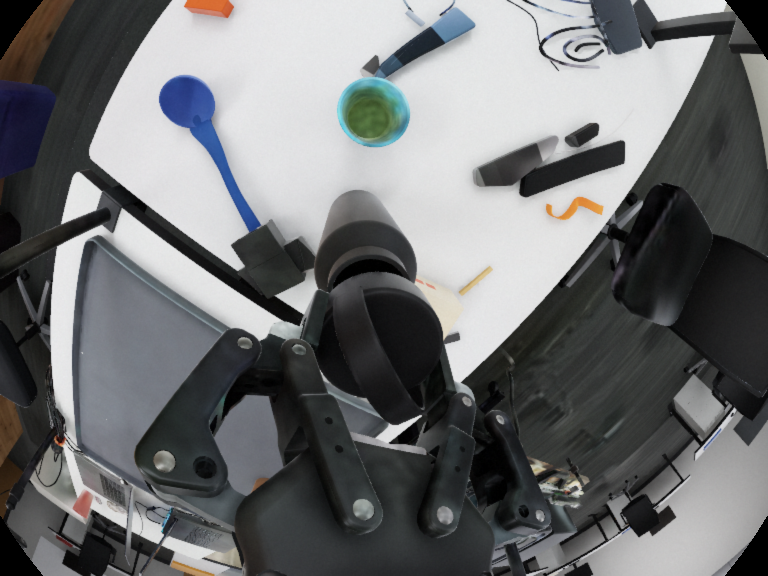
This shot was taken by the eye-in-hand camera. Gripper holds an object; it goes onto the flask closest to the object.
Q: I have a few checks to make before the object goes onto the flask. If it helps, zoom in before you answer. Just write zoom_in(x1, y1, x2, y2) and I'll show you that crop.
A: zoom_in(240, 240, 490, 490)
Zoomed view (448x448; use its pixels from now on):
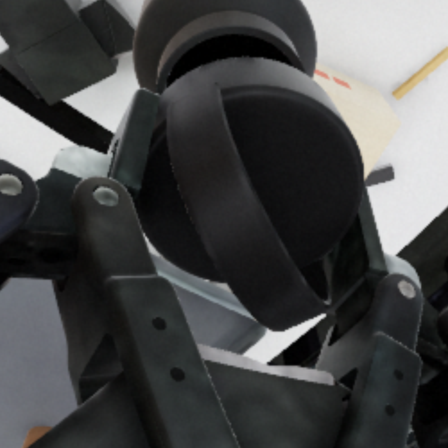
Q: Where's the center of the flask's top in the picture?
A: (233, 99)
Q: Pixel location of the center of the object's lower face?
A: (242, 155)
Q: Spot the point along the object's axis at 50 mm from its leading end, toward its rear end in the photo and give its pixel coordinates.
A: (265, 268)
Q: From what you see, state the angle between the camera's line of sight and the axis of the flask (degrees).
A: 27°
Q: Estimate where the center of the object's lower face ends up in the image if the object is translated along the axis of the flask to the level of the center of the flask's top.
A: (234, 106)
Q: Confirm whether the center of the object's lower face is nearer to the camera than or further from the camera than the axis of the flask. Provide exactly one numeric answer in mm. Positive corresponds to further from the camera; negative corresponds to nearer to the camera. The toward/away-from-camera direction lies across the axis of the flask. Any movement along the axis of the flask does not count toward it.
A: 3
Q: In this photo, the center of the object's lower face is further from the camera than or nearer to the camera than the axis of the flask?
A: Further
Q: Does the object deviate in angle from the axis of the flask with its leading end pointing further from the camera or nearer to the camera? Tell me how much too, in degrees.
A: Further, 3°
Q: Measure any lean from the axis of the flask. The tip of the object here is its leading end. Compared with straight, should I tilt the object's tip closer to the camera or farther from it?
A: Closer to the camera.
